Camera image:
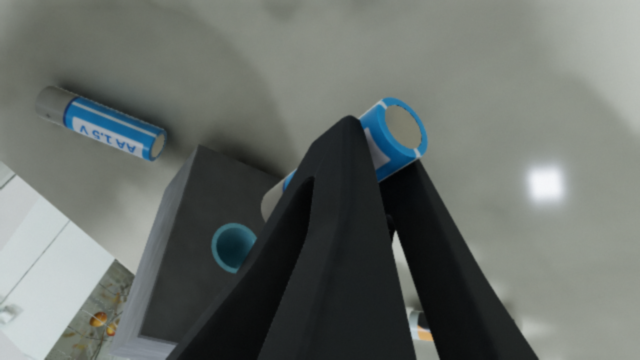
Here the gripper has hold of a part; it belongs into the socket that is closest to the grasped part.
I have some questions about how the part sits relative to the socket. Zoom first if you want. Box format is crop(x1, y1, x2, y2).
crop(170, 70, 450, 350)
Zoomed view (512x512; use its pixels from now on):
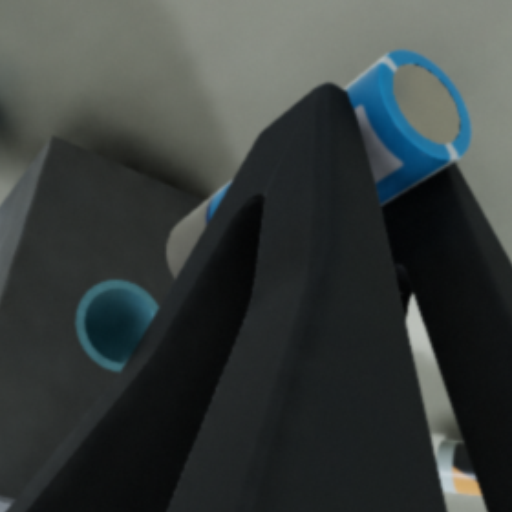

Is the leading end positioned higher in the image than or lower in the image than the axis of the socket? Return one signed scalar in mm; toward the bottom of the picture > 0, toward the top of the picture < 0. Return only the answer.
+1.0

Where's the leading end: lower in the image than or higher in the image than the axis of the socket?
lower

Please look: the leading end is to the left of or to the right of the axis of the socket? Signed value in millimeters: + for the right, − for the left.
-2.0

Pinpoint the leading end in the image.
[201, 262]

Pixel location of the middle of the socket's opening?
[121, 325]

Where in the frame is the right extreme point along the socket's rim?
[157, 332]

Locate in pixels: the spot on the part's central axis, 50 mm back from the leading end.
[427, 103]

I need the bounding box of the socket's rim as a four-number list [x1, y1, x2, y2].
[84, 288, 156, 363]

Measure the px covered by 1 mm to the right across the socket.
5.0

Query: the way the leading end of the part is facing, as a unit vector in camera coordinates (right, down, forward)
[-0.56, 0.41, 0.72]

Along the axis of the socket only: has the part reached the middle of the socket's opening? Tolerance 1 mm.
no

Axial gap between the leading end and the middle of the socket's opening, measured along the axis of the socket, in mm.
34.5 mm

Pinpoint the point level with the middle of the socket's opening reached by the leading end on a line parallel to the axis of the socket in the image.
[111, 327]

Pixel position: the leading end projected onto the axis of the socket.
[212, 260]
